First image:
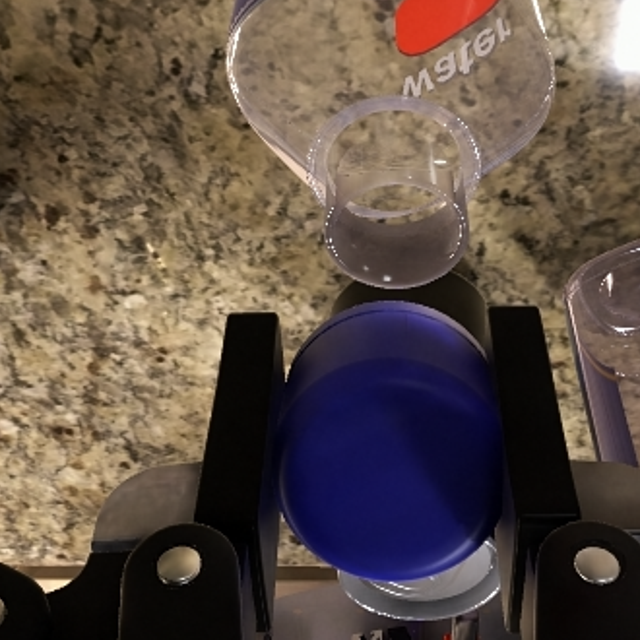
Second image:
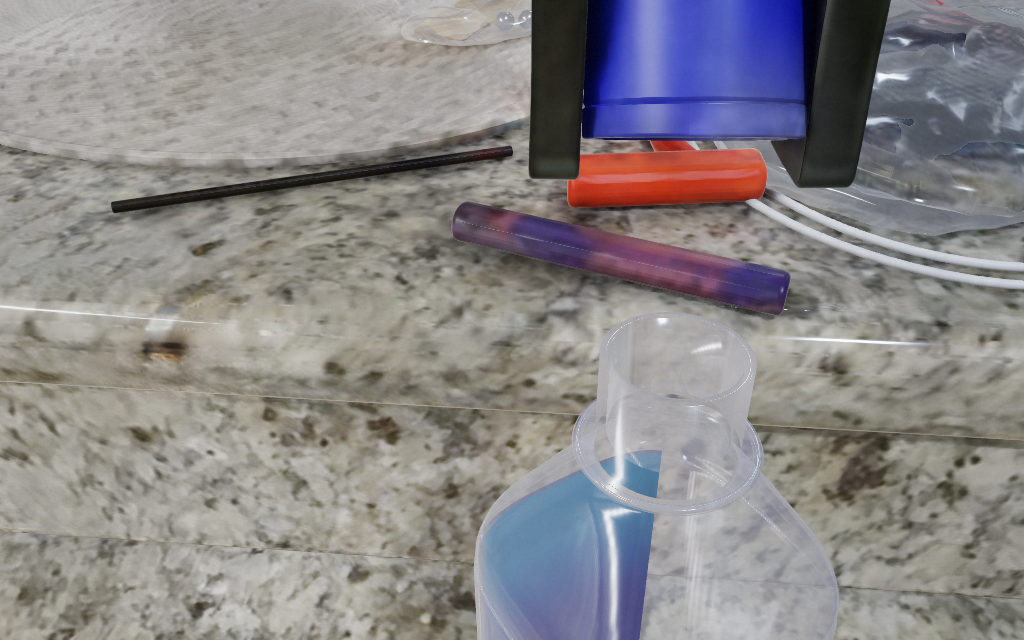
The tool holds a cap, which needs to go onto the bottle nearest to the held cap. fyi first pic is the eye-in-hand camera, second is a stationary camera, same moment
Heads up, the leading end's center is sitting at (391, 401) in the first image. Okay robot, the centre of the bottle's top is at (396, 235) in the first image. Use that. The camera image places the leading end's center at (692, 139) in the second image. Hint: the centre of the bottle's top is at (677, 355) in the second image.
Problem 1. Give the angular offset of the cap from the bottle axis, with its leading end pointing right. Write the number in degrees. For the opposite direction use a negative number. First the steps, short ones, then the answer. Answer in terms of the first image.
Leading end at (391, 401)
20 mm back along its center line: (390, 468)
If it were straight, that would be at (394, 522)
The difference has a component of 2.1 px left
At about 7.93 px/mm, that's 2.1 / 7.93 = 0.3 mm
Its rear end leans asin(0.3 / 20) = 1° that way, so its leading end points right
Answer: 1
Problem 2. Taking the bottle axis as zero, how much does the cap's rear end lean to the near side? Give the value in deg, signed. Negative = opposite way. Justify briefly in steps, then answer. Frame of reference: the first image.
If it were straight, the cap would be seen about 49° from end-on
It's seen about 24° from end-on
Its rear end leans 49 - 24 = 25° to the near side, so its leading end points to the far side
Answer: 25
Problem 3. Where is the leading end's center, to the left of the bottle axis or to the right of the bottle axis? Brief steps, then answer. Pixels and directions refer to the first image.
Leading end at (391, 401), bottle at (396, 235)
Gap along the axis ≈ 37.6 mm
Pushed straight on, it lands at (386, 233)
Its miss has a component of 9.9 px left
Scale that way ≈ 5.8 px/mm
Offset = 9.9 / 5.8 = 1.7 mm
Answer: left
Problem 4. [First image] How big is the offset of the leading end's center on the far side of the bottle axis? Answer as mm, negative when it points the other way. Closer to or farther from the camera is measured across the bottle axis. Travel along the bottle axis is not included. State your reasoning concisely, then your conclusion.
The first image: leading end at (391, 401), bottle at (396, 235)
The second image: leading end at (692, 139), bottle at (677, 355)
Let g be the gap along the axis, d the offset away from the first image's camera, and s the offset to the right in the first image
s ≈ -1.7 mm
In the first image it looks 23.8 mm out along the axis: 0.64 g + 0.77 d + 0.01 s = 23.8
In the second image it looks 30.1 mm out along the axis: 0.8 g - 0.6 d + 0.1 s = 30.1
Solving: g = 37.6 mm, d = -0.3 mm
Answer: -0.3
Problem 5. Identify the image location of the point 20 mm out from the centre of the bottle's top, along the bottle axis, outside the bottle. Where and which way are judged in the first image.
(399, 317)
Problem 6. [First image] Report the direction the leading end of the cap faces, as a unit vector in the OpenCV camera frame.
[0.06, -0.20, 0.98]
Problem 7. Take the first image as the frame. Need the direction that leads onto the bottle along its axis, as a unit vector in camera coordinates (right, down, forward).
[0.02, -0.60, 0.80]
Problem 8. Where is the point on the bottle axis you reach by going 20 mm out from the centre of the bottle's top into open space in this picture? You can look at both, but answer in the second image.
(691, 250)
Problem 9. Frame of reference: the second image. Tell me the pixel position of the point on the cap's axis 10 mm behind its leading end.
(695, 64)
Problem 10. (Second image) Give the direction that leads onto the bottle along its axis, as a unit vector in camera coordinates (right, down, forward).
[0.01, 0.81, 0.58]
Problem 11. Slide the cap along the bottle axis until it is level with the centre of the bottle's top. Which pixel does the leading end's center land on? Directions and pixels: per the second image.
(666, 353)
